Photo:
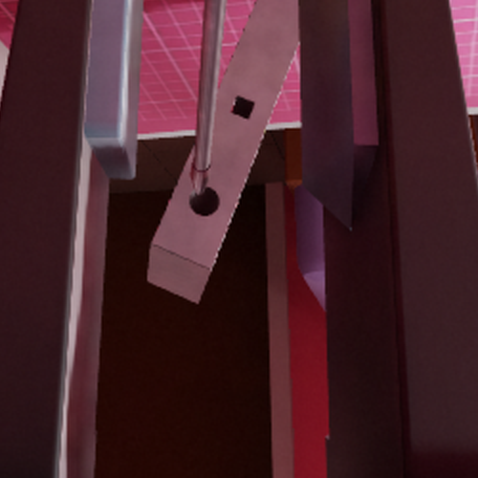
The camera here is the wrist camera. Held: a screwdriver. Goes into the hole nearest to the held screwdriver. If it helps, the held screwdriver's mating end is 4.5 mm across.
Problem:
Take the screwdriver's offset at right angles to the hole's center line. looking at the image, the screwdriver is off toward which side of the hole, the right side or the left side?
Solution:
the left side
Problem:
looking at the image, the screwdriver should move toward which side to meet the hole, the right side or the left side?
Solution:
the right side
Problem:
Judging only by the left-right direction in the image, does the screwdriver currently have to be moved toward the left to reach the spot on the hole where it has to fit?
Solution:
No
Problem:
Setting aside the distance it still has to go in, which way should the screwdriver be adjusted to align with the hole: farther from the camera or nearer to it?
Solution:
Farther
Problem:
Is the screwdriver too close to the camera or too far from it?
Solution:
Too close
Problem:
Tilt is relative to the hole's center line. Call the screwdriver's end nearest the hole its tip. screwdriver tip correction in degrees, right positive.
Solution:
-3
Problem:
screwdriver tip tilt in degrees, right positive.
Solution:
3
